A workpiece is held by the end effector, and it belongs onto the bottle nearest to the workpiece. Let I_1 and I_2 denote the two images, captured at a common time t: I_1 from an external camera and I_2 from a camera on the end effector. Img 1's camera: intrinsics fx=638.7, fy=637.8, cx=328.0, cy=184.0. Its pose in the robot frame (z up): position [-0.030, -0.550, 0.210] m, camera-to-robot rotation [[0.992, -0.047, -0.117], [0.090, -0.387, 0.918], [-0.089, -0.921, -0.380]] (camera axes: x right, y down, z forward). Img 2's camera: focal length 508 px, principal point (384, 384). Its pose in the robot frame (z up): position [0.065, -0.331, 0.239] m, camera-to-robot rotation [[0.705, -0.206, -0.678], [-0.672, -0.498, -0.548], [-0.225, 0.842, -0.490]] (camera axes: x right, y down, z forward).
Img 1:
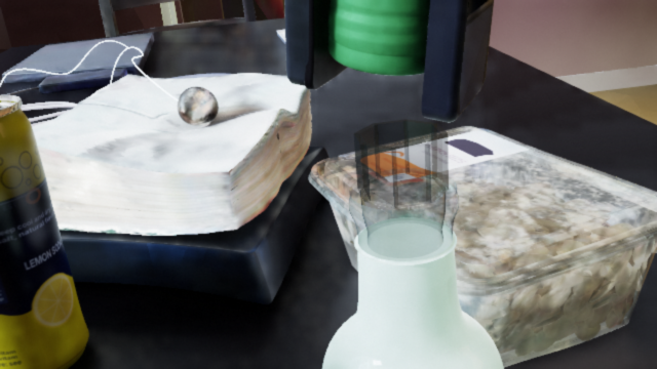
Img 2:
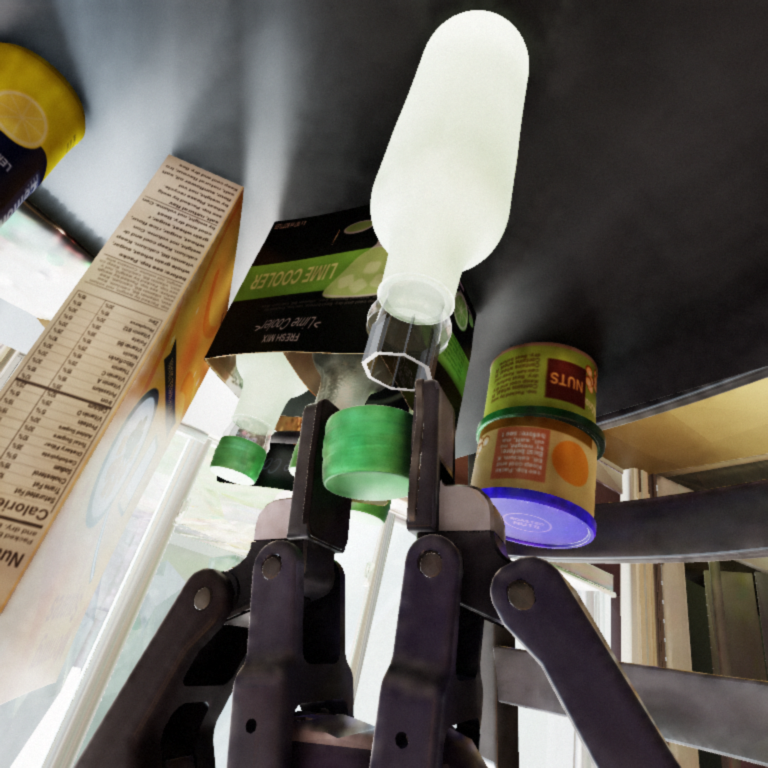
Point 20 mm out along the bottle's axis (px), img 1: (395, 44)
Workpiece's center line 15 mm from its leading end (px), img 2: (372, 477)
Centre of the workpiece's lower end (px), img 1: (386, 55)
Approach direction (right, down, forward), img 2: [0.22, -0.84, 0.49]
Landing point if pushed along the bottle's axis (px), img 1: (390, 131)

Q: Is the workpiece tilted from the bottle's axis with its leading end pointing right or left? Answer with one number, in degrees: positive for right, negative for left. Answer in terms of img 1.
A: -8

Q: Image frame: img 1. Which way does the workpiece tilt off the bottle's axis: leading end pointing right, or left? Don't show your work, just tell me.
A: Left
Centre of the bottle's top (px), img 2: (397, 372)

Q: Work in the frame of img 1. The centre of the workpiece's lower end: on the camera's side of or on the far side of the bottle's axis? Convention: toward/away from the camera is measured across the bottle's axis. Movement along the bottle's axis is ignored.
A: Far side

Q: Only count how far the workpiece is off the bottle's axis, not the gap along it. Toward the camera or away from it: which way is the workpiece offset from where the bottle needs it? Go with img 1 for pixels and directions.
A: Away
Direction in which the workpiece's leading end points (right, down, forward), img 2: [0.02, -0.87, 0.50]
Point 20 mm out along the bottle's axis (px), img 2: (381, 435)
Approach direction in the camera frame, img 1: [0.09, 0.92, 0.38]
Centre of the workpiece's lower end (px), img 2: (373, 424)
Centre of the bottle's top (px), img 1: (399, 133)

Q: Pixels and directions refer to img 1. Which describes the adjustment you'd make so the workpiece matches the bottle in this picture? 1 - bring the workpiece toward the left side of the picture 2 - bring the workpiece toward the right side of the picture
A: 2

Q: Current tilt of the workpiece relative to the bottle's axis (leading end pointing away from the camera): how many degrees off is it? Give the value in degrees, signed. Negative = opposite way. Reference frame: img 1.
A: 9
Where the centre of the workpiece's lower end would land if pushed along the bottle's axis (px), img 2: (388, 371)
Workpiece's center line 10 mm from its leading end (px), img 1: (390, 10)

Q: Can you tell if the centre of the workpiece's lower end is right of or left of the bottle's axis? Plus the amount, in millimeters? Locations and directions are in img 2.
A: Left, 3 mm

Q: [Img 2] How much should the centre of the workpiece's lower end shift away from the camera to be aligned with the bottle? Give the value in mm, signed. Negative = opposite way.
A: -1
